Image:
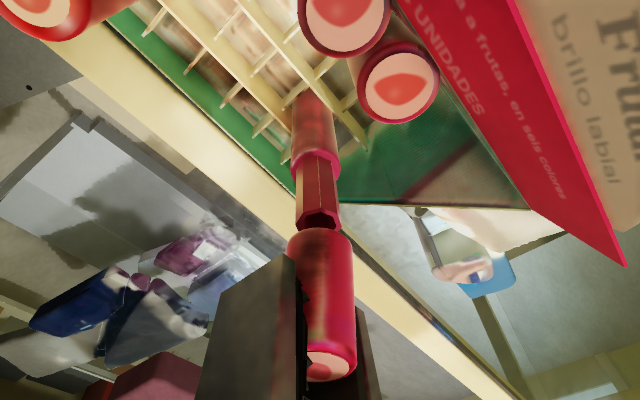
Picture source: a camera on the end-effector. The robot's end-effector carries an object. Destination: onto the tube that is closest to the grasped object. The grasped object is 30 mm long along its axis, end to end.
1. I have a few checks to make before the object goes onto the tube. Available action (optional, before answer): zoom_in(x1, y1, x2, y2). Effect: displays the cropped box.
zoom_in(190, 160, 430, 400)
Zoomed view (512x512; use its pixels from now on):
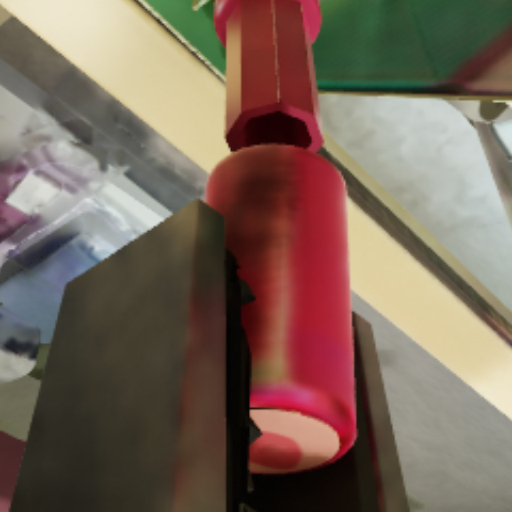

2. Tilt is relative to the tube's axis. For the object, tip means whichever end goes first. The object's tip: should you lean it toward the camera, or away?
away

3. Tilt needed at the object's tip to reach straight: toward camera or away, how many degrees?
Away, 4°

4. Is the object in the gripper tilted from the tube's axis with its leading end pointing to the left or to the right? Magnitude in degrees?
right, 5°

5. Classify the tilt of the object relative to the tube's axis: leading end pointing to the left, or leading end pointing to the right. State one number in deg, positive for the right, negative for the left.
5
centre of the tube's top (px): (274, 140)
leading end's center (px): (276, 189)
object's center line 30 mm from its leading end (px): (265, 440)
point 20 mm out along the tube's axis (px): (282, 263)
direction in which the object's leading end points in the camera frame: [0.03, -0.68, 0.73]
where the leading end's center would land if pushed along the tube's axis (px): (273, 139)
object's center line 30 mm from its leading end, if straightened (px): (290, 430)
